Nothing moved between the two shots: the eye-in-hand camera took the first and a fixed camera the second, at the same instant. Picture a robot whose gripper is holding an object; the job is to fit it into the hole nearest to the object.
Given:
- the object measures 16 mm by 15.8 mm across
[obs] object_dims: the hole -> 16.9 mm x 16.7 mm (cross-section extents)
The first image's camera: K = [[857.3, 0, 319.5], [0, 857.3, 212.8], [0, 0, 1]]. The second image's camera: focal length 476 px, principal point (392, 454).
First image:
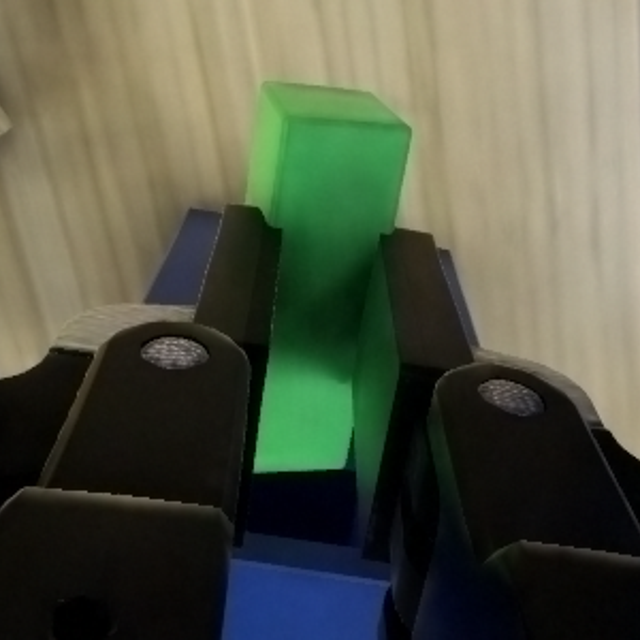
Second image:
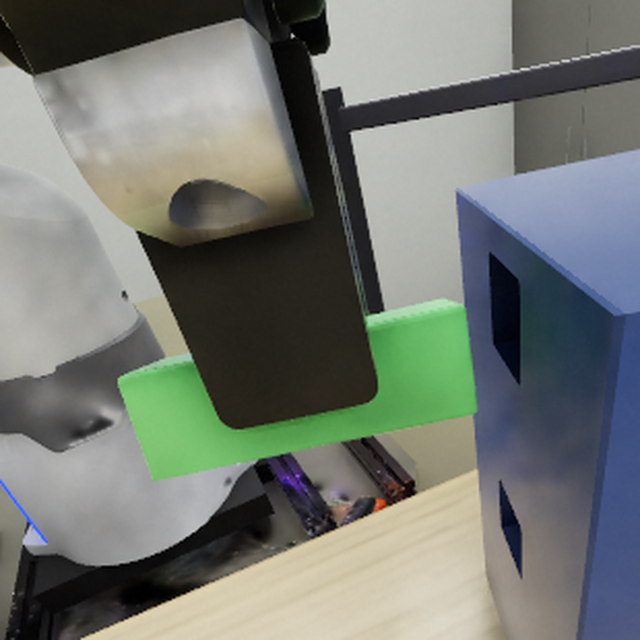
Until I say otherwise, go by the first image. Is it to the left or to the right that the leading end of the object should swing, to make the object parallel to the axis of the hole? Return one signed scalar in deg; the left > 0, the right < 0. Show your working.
Leading end at (277, 439)
30 mm back along its center line: (310, 244)
If it were straight, that would be at (311, 244)
The difference has a component of 1.2 px to the left
At about 7.74 px/mm, that's 1.2 / 7.74 = 0.2 mm
Its back end leans asin(0.2 / 30) = 0° that way
Answer: 0

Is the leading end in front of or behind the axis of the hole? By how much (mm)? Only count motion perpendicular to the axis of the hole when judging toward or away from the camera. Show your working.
The first image: leading end at (277, 439), hole at (308, 500)
The second image: leading end at (463, 352), hole at (504, 317)
Let g be the gap along the axis, d the offset away from the first image's camera, and s the offset to the right in the first image
s ≈ -5.8 mm
In the first image it looks 7.0 mm out along the axis: 0.79 g + 0.61 d + 0.02 s = 7.0
In the second image it looks 3.9 mm across the axis (down is positive): 0.89 d - 0.46 s = 3.9
Solving: g = 7.9 mm, d = 1.4 mm
Answer: Behind, 1.4 mm

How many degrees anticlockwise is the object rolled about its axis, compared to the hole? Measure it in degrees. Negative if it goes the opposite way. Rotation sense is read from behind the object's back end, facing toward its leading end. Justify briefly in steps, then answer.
Across its leading end, its midline runs from (222, 440) to (331, 438)
Matched to the hole, that would run from (222, 431) to (333, 447)
So it's rolled about 16° anticlockwise
Answer: 16

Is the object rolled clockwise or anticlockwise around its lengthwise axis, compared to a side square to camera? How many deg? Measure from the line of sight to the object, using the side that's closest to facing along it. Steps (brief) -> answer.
Across its leading end, its midline runs from (222, 440) to (331, 438)
Square to the camera, that would run from (222, 430) to (332, 448)
So it's rolled about 17° anticlockwise
Answer: Anticlockwise, 17°

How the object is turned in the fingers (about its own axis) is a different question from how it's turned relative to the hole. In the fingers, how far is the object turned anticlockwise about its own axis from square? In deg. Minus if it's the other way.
14
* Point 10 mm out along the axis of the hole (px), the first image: (320, 441)
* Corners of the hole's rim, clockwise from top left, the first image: (255, 455), (365, 472), (369, 550), (243, 531)
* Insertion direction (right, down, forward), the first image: [-0.16, 0.93, 0.34]
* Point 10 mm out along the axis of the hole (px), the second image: (442, 329)
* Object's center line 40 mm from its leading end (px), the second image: (209, 404)
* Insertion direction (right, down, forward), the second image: [0.98, -0.19, -0.03]
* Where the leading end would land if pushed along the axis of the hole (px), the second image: (514, 342)
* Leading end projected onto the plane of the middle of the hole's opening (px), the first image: (269, 486)

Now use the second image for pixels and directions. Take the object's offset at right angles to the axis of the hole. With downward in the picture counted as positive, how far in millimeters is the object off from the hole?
+4.1 mm
